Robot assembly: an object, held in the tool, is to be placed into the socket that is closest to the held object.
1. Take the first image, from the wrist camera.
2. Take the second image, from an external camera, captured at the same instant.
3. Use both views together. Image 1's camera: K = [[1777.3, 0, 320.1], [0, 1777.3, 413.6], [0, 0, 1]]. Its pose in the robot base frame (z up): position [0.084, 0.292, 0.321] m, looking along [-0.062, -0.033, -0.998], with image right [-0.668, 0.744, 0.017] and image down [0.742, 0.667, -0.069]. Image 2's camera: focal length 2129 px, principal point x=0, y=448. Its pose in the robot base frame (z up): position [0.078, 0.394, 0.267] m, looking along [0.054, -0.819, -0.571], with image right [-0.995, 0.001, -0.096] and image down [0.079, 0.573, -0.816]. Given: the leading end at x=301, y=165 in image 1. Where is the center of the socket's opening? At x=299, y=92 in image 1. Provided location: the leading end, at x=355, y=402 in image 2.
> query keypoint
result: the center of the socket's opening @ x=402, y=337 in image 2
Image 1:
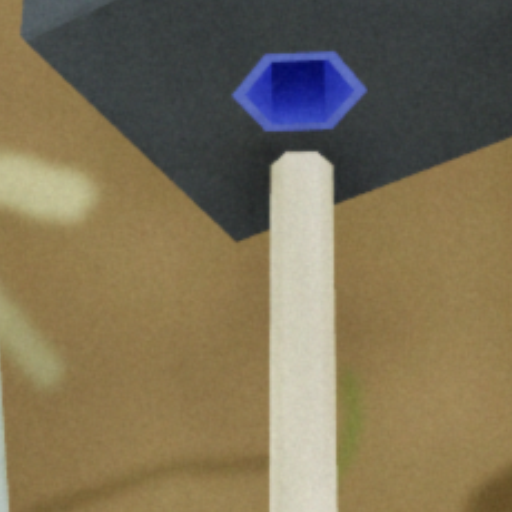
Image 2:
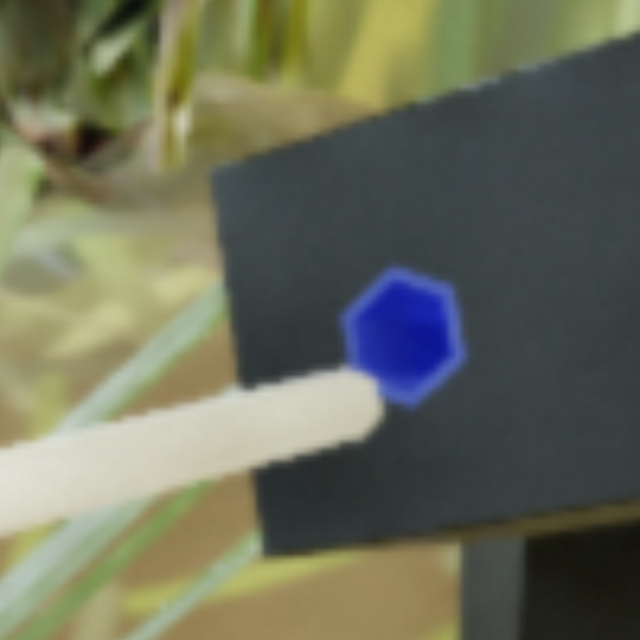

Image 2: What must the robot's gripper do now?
Swing the object's back end 9° up in the image and 4° closer to the camera, pivoting on its leading end. Move the object 4 mm up in the image and 1 mm closer to the camera. Then push it straight in.
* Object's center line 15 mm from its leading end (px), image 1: x=302, y=342
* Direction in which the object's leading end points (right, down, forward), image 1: [-0.01, -0.93, 0.37]
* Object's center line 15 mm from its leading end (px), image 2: x=207, y=439
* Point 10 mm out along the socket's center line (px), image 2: x=316, y=334
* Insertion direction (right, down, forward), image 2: [0.69, -0.02, 0.72]
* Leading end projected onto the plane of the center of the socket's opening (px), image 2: x=382, y=402
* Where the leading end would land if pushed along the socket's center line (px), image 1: x=301, y=133
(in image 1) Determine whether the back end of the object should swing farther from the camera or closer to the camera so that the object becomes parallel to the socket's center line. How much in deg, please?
10° closer
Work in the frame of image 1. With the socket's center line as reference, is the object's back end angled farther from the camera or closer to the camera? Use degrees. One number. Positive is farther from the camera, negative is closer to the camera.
10
